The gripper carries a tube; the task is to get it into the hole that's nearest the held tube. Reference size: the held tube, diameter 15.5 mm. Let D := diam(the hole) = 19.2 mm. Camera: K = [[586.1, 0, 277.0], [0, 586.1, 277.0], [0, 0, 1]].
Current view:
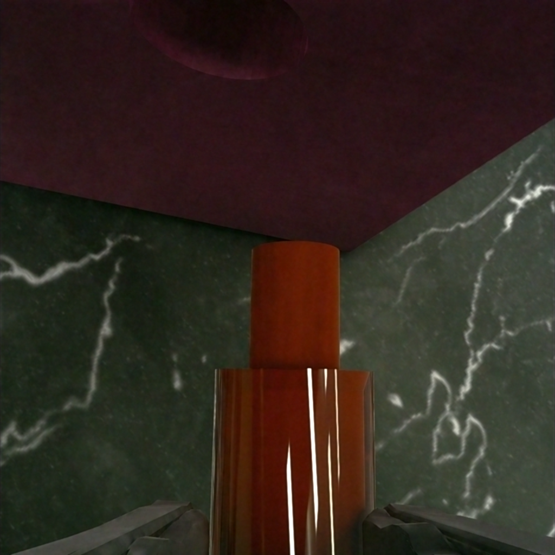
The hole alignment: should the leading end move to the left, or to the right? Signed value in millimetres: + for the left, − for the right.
12.0

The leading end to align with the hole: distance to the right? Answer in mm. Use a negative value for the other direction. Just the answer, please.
-12.0

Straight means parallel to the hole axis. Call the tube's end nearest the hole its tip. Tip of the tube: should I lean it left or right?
Right.

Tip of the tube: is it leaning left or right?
Left.
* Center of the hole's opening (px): [219, 31]
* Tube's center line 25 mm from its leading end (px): [292, 507]
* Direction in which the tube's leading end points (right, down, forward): [0.02, -0.98, 0.18]
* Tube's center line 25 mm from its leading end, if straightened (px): [254, 503]
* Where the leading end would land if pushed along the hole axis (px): [327, 57]
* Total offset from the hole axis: 12.0 mm
